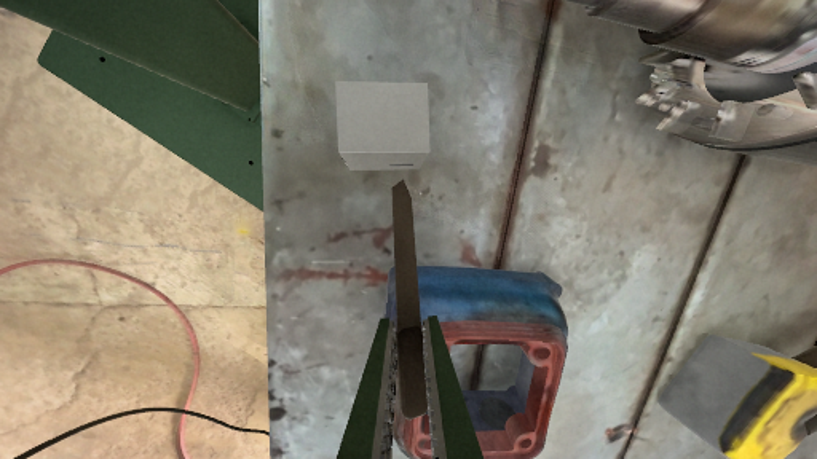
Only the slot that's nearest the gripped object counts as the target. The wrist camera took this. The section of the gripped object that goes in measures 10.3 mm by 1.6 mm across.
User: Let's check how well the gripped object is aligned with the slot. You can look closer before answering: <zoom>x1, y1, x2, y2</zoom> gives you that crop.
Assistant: <zoom>330, 140, 490, 300</zoom>
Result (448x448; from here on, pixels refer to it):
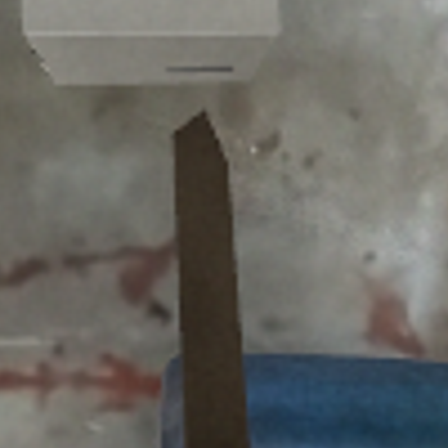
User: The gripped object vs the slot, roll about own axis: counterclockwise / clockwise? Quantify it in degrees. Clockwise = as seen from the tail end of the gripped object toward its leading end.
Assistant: Unclear from this view: somewhere between 35 degrees clockwise and 2 degrees counterclockwise. A closer look or another angle would help.
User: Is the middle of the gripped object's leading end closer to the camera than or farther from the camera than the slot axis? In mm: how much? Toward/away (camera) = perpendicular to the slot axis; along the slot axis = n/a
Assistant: Hard to tell from this view: somewhere between 10.0 mm closer and 4.0 mm farther. I'd look again from closer, or from another side.
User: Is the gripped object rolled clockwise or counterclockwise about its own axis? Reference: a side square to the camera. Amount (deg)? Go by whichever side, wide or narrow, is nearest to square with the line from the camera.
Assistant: Unclear from this view: somewhere between 29 degrees clockwise and 8 degrees counterclockwise. A closer look or another angle would help.
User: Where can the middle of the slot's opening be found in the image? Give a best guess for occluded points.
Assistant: [200, 69]
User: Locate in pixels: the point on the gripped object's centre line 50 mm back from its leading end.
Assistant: [214, 383]
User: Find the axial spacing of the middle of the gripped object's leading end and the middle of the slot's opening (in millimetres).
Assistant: 8.2 mm
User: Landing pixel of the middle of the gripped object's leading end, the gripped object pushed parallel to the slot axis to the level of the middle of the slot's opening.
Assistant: [197, 64]
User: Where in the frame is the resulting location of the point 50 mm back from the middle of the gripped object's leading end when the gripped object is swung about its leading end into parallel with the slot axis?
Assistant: [209, 384]
